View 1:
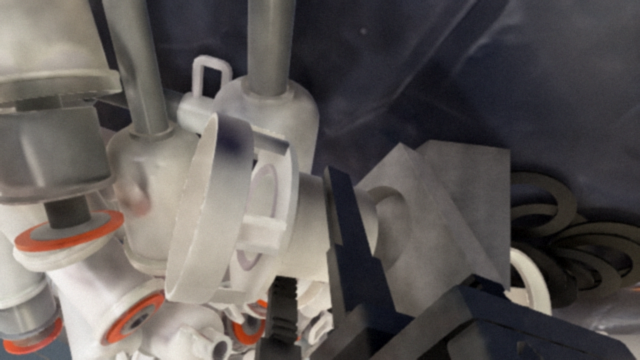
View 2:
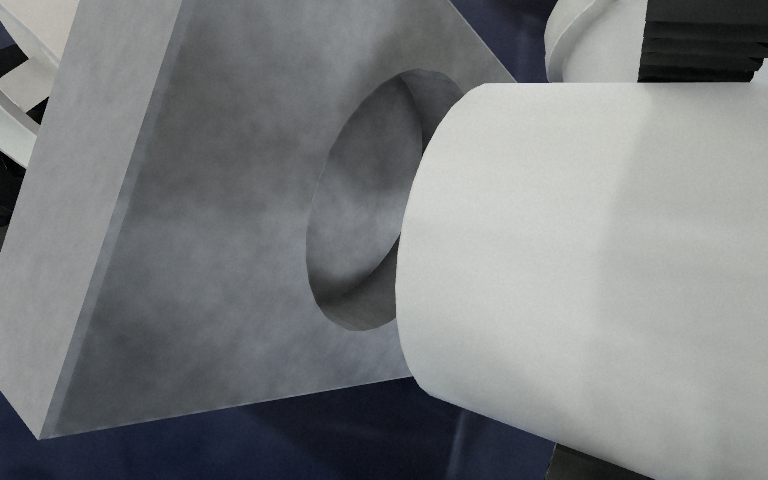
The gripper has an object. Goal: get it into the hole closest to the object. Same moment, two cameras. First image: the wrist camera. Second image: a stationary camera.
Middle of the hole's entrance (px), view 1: (372, 230)
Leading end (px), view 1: (349, 235)
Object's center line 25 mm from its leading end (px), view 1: (308, 226)
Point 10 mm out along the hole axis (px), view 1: (360, 225)
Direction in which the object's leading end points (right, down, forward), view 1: [0.87, 0.24, 0.43]
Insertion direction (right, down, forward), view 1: [0.78, 0.35, 0.52]
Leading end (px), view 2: (478, 243)
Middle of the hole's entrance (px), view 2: (404, 207)
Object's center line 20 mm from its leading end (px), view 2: (603, 266)
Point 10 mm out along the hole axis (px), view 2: (443, 221)
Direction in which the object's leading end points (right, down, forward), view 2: [-0.82, -0.16, 0.54]
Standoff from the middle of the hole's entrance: 24.7 mm
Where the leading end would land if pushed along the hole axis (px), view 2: (368, 202)
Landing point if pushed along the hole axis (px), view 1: (380, 246)
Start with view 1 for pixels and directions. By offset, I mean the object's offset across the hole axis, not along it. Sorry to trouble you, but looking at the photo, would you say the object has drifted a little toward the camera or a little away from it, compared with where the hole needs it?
toward
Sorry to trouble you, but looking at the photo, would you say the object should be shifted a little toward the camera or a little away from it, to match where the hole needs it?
away
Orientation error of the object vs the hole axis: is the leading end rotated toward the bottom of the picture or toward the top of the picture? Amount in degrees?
7 deg up
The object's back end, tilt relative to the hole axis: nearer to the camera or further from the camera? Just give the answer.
Further
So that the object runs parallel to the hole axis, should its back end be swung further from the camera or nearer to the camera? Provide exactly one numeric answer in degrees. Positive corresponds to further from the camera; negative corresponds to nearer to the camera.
-7
